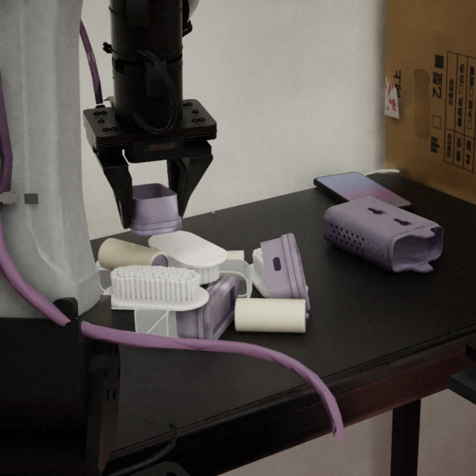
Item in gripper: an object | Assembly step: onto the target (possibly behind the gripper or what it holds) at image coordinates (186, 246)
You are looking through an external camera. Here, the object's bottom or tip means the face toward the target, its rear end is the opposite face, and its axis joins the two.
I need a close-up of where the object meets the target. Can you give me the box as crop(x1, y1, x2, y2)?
crop(20, 70, 310, 360)
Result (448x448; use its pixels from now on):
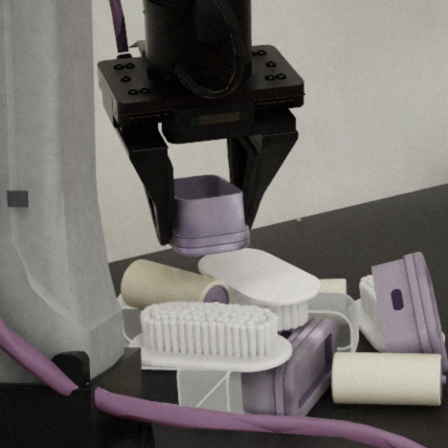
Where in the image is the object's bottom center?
(203, 241)
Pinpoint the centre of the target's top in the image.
(258, 272)
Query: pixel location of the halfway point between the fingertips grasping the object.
(203, 235)
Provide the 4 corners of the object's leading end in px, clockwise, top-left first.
(155, 233), (222, 224), (254, 249), (182, 259)
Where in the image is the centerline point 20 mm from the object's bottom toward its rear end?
(200, 207)
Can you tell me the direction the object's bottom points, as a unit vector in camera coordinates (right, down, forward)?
[0.07, 0.97, 0.24]
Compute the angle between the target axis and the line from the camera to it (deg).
68
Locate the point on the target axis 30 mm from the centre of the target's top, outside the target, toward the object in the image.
(255, 225)
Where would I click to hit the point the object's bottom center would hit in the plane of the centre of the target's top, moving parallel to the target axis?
(206, 284)
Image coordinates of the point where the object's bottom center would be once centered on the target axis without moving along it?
(255, 230)
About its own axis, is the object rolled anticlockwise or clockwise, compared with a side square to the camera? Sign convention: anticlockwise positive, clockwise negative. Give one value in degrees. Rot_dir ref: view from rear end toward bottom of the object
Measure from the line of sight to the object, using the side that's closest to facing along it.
12
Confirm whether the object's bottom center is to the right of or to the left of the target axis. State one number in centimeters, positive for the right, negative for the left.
-3.07
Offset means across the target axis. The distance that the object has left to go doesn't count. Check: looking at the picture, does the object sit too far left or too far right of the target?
Too far left
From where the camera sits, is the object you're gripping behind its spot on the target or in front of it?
In front
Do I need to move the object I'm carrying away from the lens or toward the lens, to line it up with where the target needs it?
I need to move it away from the lens.
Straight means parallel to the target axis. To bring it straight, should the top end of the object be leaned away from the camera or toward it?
Lean it 8 degrees toward the camera.
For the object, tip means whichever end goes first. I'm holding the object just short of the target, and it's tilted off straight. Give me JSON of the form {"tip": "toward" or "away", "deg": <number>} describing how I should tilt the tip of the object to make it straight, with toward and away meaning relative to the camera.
{"tip": "away", "deg": 8}
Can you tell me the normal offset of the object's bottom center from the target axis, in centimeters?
3.32
